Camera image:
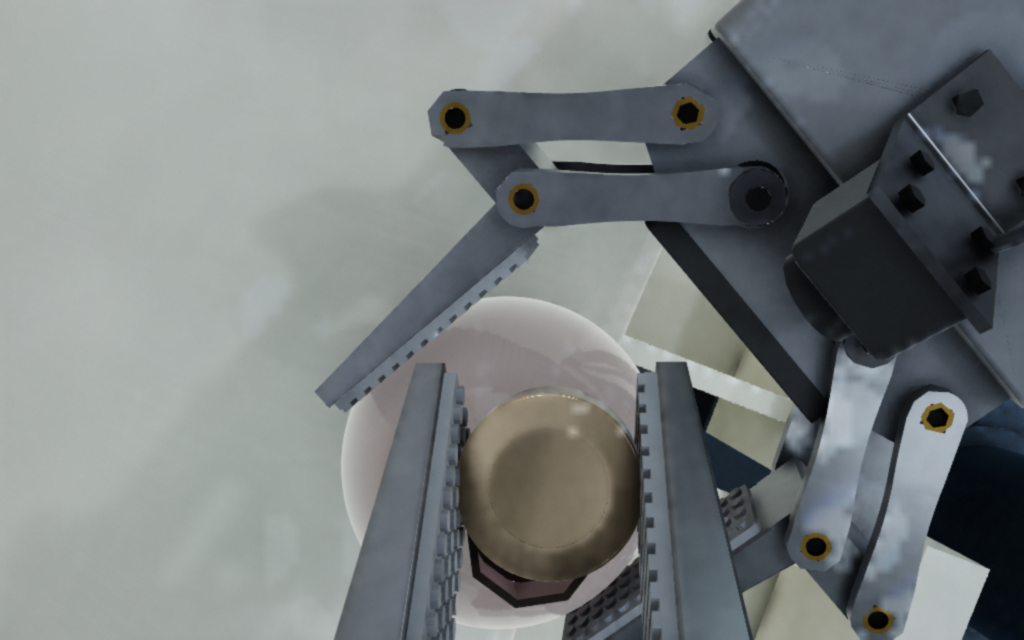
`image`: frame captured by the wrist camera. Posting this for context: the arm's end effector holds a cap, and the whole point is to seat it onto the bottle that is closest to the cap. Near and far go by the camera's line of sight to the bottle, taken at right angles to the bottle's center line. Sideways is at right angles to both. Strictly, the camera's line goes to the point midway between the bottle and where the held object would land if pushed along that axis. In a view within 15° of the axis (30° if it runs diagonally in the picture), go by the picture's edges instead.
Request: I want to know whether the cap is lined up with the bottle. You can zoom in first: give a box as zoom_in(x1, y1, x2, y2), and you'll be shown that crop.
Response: zoom_in(350, 190, 800, 640)
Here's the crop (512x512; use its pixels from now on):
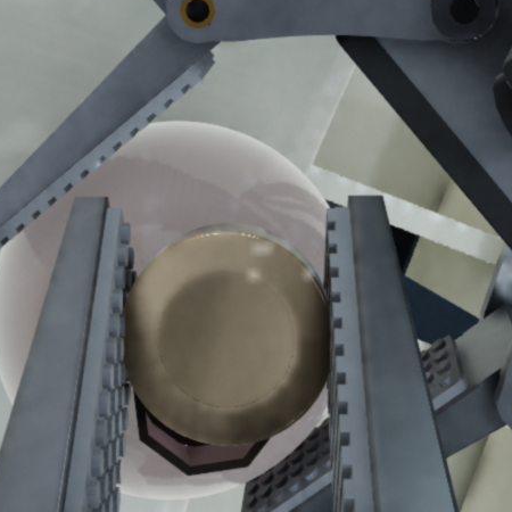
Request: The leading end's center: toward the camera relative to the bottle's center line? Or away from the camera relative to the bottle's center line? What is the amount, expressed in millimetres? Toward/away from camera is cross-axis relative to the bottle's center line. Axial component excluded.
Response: 9.9 mm toward
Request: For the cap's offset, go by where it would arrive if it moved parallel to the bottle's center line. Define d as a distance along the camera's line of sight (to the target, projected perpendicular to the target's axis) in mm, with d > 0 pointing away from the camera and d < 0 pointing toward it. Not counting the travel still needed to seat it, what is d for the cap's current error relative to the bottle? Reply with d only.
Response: -9.9
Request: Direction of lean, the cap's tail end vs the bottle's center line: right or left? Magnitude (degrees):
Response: 8 deg left
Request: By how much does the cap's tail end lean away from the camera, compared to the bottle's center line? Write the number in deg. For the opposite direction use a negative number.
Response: -6
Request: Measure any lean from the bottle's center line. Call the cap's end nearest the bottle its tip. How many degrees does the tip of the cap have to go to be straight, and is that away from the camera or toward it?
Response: 6°, toward the camera
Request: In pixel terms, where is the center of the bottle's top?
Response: (209, 399)
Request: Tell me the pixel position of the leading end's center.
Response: (230, 321)
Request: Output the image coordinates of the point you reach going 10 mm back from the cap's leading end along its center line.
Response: (227, 333)
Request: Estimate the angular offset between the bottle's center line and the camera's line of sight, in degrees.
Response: 17
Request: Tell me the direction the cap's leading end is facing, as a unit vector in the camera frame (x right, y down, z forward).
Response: [0.08, 0.00, 1.00]
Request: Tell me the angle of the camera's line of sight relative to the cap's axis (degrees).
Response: 10
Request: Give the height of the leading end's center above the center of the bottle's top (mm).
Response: 2.6
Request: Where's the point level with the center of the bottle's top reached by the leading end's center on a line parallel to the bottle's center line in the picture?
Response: (228, 317)
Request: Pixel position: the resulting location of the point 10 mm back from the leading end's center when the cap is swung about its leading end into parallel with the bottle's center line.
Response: (239, 336)
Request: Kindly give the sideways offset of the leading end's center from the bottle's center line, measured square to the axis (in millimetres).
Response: 12.6
